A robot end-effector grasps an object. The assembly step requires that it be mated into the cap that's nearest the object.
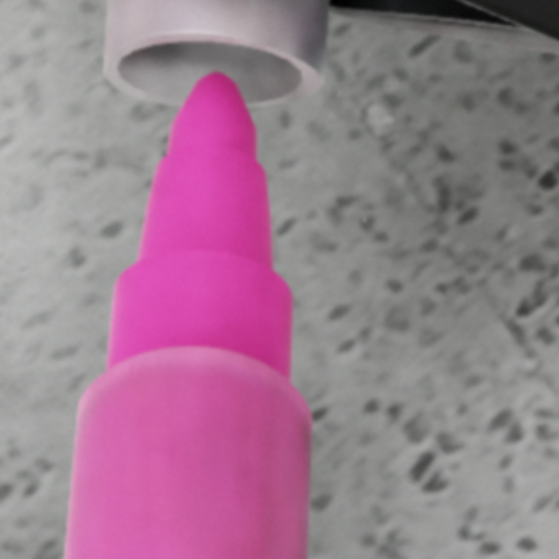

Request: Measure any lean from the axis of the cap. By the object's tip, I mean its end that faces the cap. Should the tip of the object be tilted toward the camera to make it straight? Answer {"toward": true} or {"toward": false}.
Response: {"toward": true}

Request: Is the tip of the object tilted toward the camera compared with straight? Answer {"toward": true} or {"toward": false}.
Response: {"toward": false}

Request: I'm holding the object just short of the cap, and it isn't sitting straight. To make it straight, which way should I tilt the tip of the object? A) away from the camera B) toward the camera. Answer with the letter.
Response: B

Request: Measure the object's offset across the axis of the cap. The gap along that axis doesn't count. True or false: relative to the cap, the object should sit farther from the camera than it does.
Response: True
